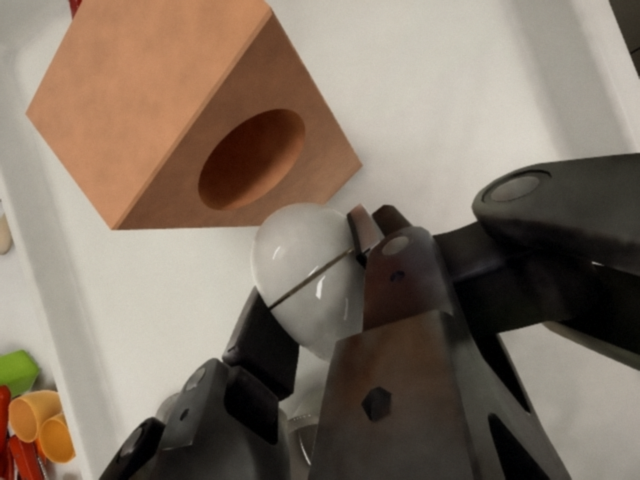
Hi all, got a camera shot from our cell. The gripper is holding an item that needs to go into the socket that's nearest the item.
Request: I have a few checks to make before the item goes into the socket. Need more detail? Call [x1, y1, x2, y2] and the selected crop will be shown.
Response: [150, 0, 480, 330]
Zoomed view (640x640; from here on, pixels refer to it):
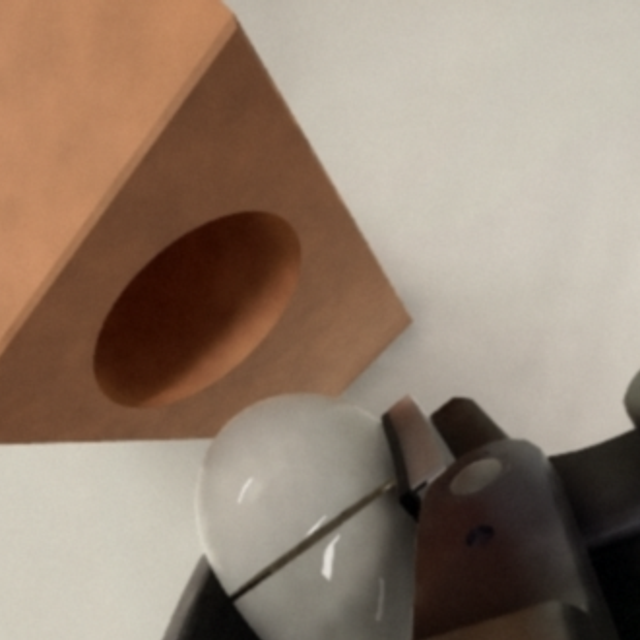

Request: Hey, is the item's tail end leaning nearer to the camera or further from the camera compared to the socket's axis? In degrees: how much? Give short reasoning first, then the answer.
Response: If it were straight, the item would be seen about 71° from end-on
It's seen about 74° from end-on
Its tail end leans 74 - 71 = 3° further from the camera, so its leading end points nearer to the camera
So: Further, 3°

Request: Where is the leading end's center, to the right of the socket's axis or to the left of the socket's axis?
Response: Left

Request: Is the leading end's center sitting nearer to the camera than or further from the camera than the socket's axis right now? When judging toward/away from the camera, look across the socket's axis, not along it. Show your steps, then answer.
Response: Leading end at (243, 414), socket at (208, 322)
Gap along the axis ≈ 12.3 mm
Pushed straight in, it lands at (200, 366)
Its miss has a component of 28.8 px further from the camera
Scale that way ≈ 2.81 px/mm
Offset = 28.8 / 2.81 = 10.2 mm
So: Further

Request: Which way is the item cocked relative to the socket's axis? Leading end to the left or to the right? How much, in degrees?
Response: Right, 6°
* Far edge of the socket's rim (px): (239, 362)
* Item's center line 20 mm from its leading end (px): (307, 504)
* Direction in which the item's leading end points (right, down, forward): [-0.59, -0.80, 0.10]
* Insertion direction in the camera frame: [-0.66, -0.74, 0.15]
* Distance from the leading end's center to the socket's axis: 11.9 mm
